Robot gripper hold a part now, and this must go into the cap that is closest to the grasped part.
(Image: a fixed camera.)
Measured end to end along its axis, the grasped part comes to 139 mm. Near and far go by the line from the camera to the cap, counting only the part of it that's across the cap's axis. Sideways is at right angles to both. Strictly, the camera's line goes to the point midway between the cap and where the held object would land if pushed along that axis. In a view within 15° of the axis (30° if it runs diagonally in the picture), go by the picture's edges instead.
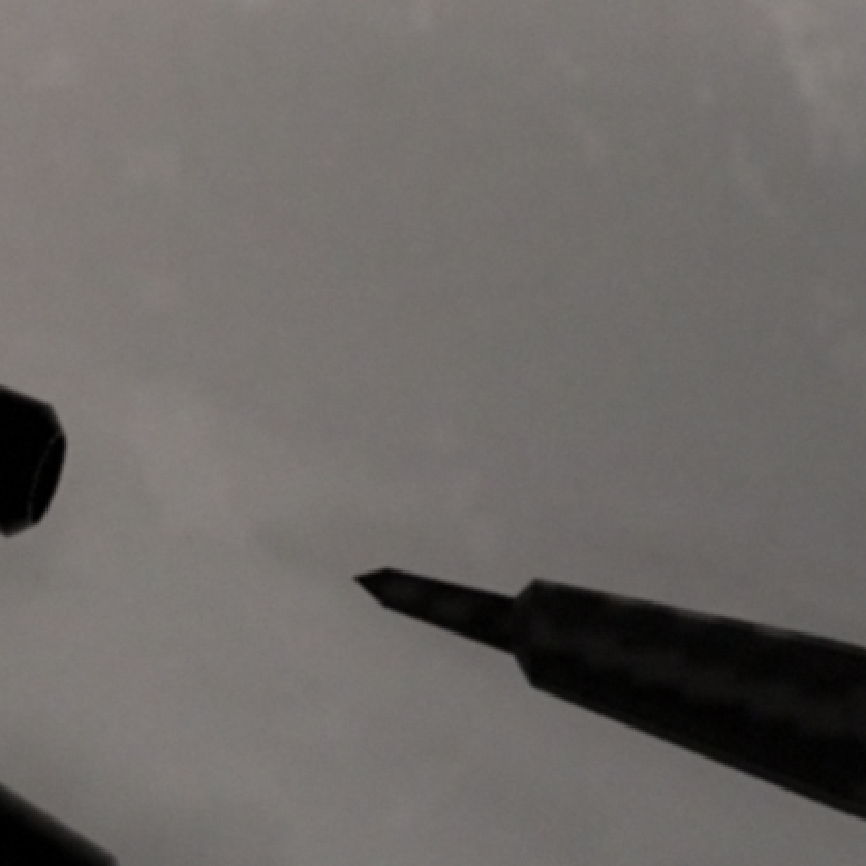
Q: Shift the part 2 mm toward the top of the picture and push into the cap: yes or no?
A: No. That move goes the wrong way. Swing the part's back end 7° toward the bottom of the picture and 12° to the far side, pivoting on its leading end. Move the part 2 mm toward the bottom of the picture. Then slide it straight in.
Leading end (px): (352, 577)
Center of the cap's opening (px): (48, 478)
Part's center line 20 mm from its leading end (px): (757, 699)
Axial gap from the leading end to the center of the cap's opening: 21 mm
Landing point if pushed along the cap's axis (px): (58, 452)
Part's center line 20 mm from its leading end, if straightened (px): (739, 742)
